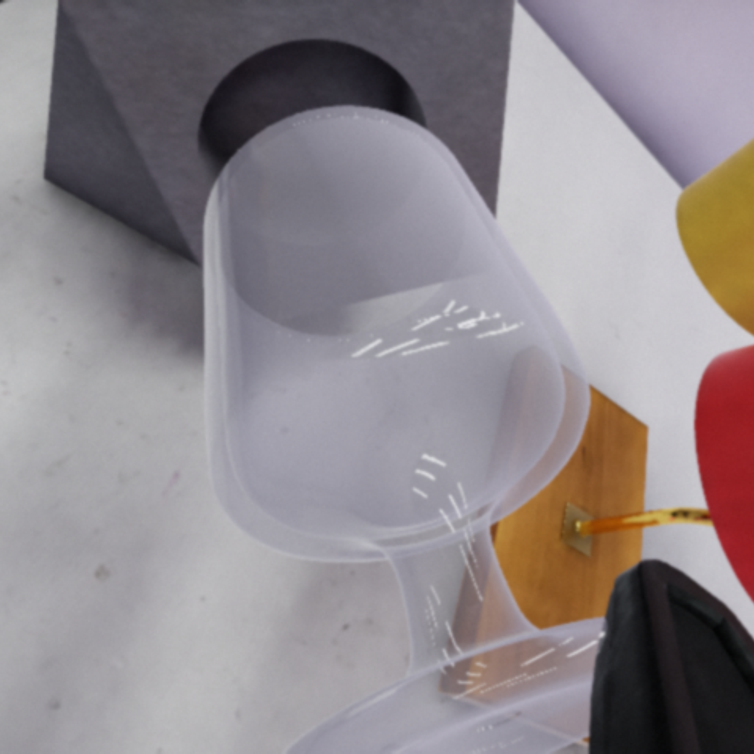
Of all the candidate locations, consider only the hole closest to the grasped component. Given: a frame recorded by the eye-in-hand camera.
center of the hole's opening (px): x=319, y=158
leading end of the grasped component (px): x=347, y=242
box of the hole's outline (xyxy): [198, 39, 427, 244]
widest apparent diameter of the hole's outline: 230 px
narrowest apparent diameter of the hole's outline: 204 px
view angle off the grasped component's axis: 34°
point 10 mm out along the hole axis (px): x=325, y=177
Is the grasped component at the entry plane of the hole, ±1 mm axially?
no
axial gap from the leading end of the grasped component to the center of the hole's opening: 55 mm
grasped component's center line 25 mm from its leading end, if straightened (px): x=368, y=314
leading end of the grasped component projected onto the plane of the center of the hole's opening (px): x=311, y=121
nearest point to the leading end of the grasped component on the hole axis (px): x=354, y=276
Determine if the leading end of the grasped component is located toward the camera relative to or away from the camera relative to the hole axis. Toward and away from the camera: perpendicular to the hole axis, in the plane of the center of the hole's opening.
toward
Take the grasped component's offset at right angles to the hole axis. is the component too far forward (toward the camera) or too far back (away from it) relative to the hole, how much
too far forward, 13 mm
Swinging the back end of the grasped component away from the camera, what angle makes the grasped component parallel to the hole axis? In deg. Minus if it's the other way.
9
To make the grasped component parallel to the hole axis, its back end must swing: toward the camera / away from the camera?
away
